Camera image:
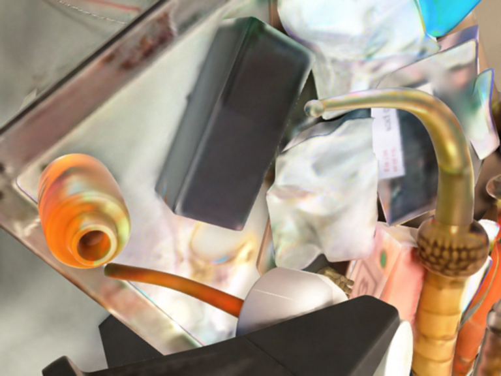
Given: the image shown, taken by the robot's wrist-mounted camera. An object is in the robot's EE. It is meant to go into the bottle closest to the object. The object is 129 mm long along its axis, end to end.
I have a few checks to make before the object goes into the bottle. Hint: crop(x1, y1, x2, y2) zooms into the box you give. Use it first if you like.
crop(50, 210, 170, 330)
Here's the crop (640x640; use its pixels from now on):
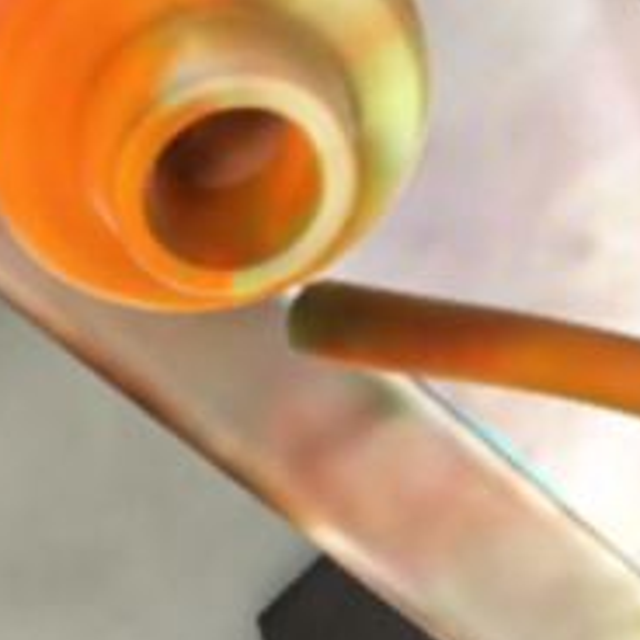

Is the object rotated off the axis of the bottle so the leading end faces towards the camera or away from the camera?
away

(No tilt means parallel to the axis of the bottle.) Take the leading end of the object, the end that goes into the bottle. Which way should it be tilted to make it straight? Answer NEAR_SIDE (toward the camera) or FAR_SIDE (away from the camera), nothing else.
NEAR_SIDE

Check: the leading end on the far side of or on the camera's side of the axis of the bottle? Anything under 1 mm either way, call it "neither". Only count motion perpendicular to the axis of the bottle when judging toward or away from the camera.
far side

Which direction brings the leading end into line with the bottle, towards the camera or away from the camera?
towards

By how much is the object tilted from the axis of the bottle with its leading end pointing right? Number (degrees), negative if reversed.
-28

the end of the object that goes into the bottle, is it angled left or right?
left
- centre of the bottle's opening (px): [236, 187]
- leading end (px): [316, 317]
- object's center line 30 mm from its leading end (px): [550, 386]
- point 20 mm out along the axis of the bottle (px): [267, 285]
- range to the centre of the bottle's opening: 21.1 cm
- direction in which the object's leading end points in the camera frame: [-0.79, -0.06, 0.61]
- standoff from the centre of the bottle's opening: 12 mm
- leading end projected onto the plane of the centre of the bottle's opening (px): [296, 260]
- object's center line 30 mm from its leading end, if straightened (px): [379, 497]
